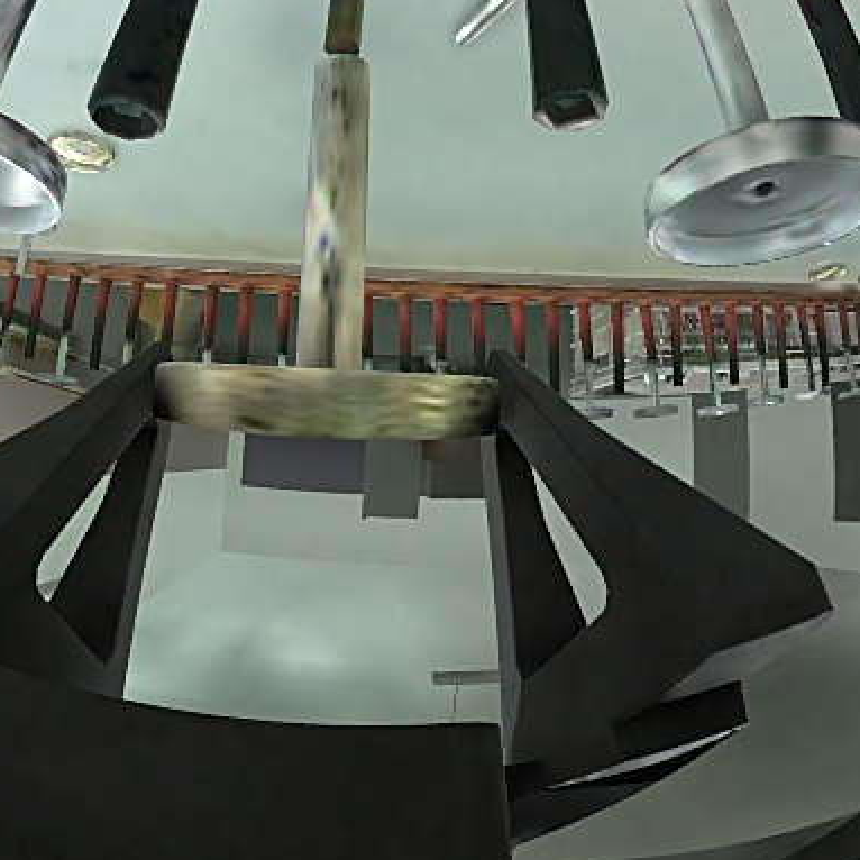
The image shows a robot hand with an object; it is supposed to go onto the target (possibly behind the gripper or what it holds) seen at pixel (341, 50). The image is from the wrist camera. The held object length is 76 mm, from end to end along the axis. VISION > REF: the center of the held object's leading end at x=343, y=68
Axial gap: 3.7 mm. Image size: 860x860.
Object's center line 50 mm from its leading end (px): x=332, y=291
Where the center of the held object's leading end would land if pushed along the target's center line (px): x=343, y=56
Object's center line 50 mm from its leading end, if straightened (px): x=328, y=284
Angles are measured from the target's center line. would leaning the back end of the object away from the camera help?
no
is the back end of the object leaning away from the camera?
yes
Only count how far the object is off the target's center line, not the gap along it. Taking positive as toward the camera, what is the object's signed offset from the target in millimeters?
-1.8 mm
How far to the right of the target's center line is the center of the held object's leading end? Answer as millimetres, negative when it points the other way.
0.5
